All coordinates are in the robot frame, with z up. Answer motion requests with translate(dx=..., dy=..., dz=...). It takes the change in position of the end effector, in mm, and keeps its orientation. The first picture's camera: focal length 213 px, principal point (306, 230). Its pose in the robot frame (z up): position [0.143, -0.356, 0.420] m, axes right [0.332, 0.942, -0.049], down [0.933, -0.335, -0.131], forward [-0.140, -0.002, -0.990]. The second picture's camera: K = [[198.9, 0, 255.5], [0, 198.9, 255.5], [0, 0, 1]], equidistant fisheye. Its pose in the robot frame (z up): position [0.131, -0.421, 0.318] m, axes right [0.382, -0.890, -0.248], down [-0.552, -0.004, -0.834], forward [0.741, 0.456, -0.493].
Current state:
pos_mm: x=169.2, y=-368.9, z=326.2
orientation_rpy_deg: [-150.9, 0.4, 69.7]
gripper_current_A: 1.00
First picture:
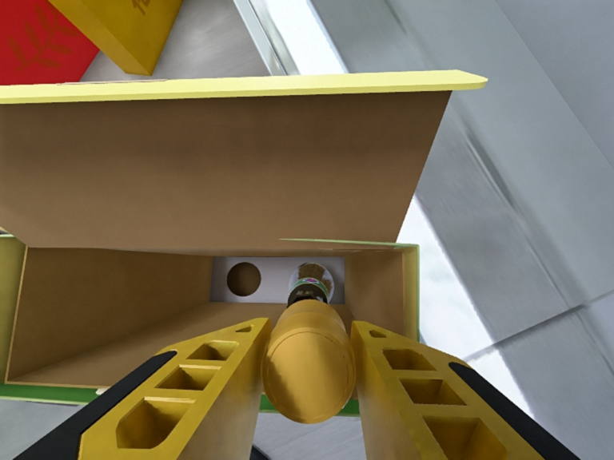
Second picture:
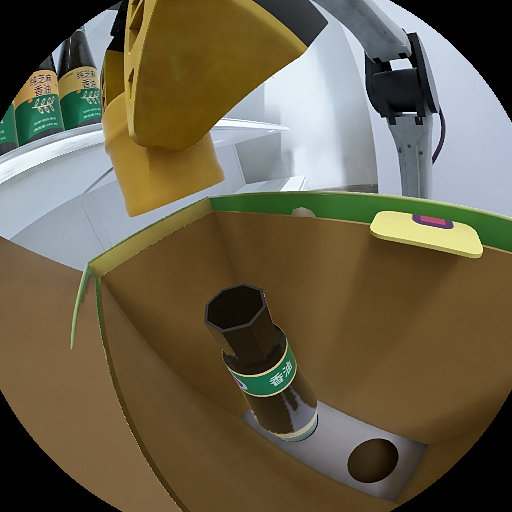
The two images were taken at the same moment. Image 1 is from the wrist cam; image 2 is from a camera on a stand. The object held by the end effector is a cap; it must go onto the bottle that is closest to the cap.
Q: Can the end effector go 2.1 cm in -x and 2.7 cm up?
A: translate(dx=-21.0, dy=0.0, dz=27.0)
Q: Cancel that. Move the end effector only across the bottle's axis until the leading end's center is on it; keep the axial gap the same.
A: translate(dx=0.0, dy=-5.2, dz=0.0)
